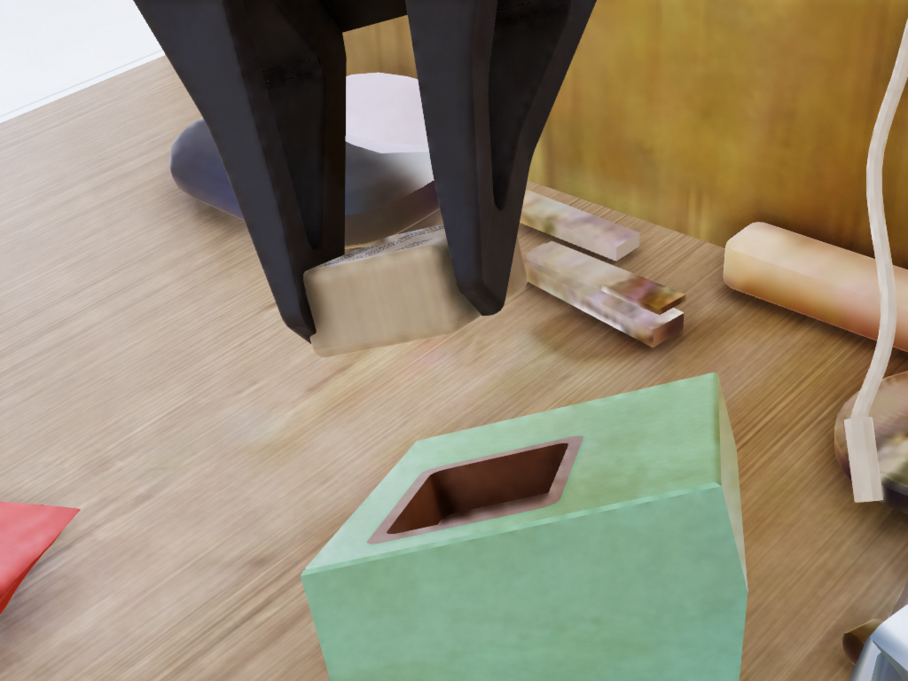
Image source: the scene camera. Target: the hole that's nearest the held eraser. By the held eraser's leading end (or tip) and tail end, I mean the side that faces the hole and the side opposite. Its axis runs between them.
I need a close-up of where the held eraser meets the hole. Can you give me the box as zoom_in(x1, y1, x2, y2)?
zoom_in(270, 250, 680, 660)
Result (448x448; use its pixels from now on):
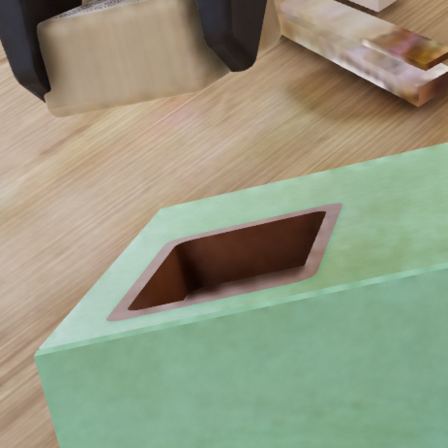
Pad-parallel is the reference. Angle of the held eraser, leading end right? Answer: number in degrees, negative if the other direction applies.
0.0
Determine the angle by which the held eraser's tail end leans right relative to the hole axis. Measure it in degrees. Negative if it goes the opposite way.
+1.1
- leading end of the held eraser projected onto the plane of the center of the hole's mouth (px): (222, 260)
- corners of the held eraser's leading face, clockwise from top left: (45, 123), (146, 66), (287, 39), (205, 92)
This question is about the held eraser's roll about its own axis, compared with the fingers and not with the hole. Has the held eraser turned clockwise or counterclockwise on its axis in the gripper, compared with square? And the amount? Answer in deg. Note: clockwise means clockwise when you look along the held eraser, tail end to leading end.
7.6° clockwise
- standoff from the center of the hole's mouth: 28.5 mm
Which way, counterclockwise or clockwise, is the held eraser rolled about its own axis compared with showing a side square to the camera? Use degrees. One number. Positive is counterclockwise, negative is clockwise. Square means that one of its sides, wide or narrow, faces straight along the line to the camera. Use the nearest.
-23.2
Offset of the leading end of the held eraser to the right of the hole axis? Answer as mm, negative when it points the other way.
-1.7
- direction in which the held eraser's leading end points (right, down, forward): [0.24, 0.96, 0.15]
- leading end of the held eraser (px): (173, 78)
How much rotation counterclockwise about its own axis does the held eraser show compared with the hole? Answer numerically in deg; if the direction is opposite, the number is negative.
-10.5
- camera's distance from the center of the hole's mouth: 23.8 cm
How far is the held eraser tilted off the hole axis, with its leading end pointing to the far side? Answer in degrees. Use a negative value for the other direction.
+2.0
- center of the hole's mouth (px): (233, 257)
